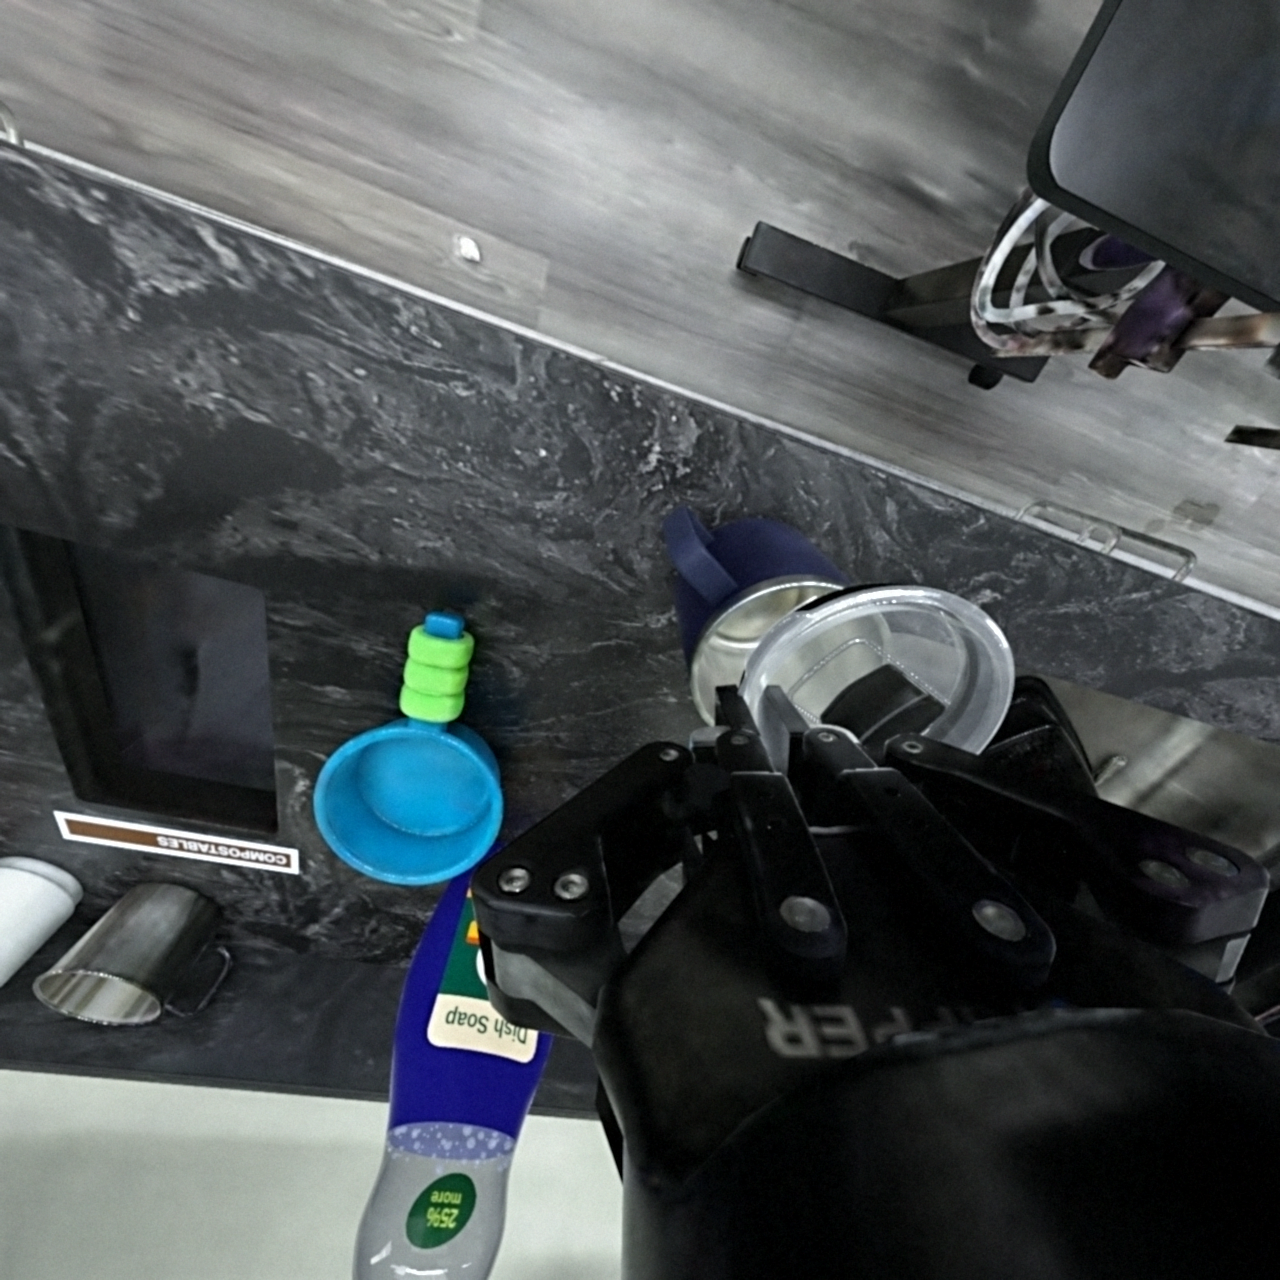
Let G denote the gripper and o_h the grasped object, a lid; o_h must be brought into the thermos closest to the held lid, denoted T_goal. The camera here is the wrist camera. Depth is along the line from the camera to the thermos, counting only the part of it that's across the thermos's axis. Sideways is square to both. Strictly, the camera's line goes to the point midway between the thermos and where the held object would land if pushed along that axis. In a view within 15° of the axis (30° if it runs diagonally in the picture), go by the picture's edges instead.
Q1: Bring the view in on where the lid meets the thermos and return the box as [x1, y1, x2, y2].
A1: [530, 380, 1000, 850]
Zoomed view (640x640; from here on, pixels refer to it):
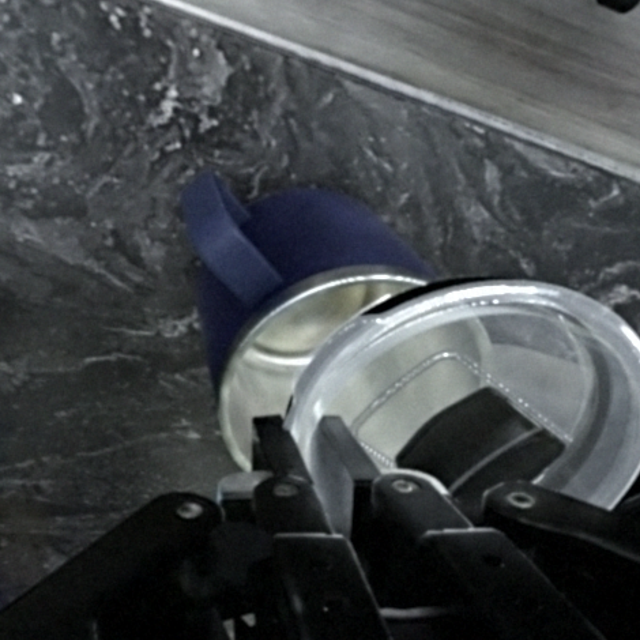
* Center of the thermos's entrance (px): [355, 401]
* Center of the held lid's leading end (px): [431, 411]
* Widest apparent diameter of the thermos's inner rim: 265 px
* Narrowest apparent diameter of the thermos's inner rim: 205 px
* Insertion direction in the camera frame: [-0.03, -0.50, 0.87]
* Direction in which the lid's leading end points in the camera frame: [-0.01, -0.47, 0.88]
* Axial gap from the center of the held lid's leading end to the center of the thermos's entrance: 32.9 mm
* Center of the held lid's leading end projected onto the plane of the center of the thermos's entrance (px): [390, 350]
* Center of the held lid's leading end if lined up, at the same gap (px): [390, 467]

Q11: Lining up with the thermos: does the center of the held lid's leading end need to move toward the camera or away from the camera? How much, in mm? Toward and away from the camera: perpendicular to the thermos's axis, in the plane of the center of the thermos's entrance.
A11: Away, 11.5 mm

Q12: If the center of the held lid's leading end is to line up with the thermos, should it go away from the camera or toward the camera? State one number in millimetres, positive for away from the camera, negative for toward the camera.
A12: 11.5

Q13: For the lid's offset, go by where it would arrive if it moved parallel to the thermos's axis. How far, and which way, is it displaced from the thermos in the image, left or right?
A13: 17.3 mm right

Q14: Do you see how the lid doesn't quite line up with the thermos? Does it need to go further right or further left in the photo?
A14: It needs to go further left.

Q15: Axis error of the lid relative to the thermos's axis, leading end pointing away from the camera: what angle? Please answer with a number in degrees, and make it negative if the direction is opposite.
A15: 2

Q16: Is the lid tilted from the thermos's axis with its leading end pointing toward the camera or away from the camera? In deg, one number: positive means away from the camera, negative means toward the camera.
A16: 2
